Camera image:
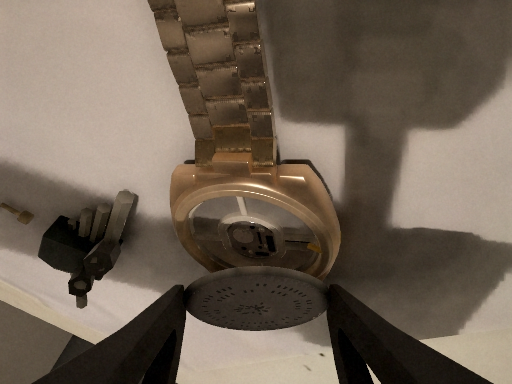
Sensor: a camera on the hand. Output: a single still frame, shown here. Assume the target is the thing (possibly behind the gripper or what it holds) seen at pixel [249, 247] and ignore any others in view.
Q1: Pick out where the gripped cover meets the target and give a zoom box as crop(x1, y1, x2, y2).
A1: crop(110, 104, 390, 384)
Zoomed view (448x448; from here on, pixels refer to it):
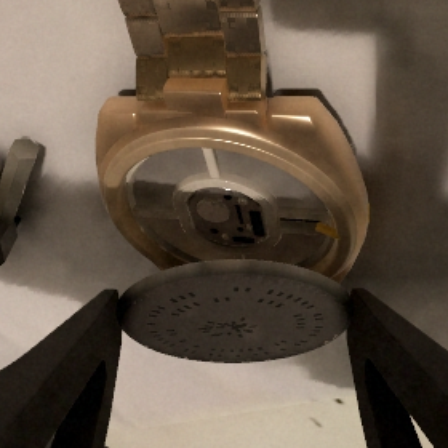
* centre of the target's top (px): (223, 229)
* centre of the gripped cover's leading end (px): (235, 315)
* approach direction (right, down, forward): [0.21, -0.68, 0.70]
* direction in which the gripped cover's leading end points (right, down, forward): [-0.01, -0.74, 0.67]
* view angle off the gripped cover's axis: 67°
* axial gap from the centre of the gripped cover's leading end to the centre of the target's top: 6.3 mm
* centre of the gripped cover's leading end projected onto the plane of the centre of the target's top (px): (240, 290)
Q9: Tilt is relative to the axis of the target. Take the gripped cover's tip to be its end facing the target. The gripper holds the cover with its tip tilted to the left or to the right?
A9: The tip is tilted to the left.
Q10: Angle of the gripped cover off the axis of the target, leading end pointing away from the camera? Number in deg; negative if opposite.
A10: -2
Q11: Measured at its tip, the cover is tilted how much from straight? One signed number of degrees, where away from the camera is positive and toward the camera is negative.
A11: -2°
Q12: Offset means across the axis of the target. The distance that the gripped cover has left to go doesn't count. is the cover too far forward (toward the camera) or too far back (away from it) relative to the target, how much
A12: too far back, 22.2 mm
